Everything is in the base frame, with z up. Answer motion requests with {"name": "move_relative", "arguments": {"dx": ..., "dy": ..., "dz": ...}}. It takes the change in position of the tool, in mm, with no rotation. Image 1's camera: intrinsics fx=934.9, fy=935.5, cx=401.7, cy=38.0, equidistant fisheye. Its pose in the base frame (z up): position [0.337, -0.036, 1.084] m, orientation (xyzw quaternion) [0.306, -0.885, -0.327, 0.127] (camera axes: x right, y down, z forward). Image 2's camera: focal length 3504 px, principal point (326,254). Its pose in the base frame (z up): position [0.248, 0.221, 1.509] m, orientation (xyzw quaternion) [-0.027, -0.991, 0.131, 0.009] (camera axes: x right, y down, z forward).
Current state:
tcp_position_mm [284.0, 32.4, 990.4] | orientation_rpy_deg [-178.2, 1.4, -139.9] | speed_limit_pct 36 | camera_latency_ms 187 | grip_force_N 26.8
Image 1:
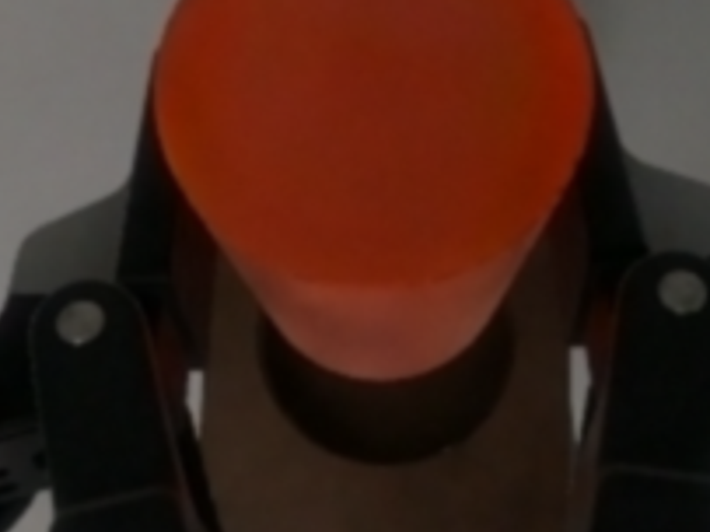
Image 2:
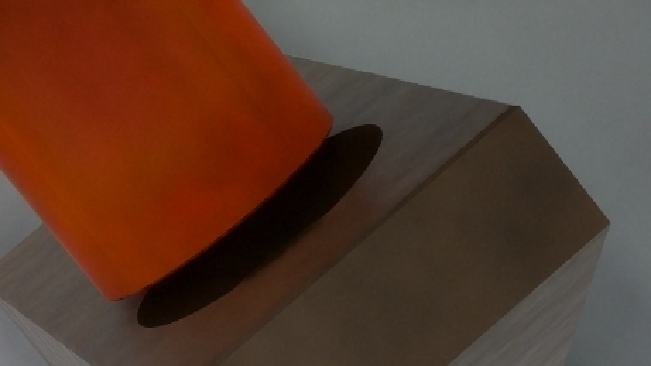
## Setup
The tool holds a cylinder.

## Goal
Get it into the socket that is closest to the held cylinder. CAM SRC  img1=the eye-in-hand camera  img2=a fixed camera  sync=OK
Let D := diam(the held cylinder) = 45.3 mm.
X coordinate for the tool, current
284.0
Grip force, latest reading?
26.8 N
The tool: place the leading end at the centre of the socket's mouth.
{"name": "move_relative", "arguments": {"dx": -5.8, "dy": 6.2, "dz": 12.0}}
